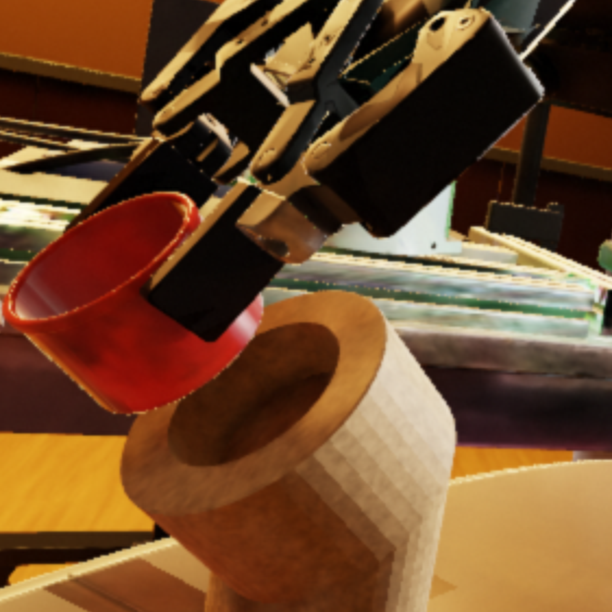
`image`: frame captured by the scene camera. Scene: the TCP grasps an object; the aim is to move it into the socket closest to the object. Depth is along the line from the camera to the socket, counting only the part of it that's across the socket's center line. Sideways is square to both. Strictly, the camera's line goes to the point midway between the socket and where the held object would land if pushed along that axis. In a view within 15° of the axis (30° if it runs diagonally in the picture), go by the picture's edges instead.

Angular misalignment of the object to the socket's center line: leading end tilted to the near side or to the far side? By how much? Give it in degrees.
Far side, 1°
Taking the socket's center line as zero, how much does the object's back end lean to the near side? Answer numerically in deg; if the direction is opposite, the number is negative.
+1
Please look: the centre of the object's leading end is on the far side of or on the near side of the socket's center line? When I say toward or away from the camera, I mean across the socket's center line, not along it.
Far side
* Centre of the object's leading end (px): [182, 345]
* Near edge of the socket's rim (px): [290, 428]
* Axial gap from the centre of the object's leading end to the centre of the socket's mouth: 10.7 mm
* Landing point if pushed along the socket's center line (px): [205, 370]
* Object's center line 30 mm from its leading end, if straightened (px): [111, 269]
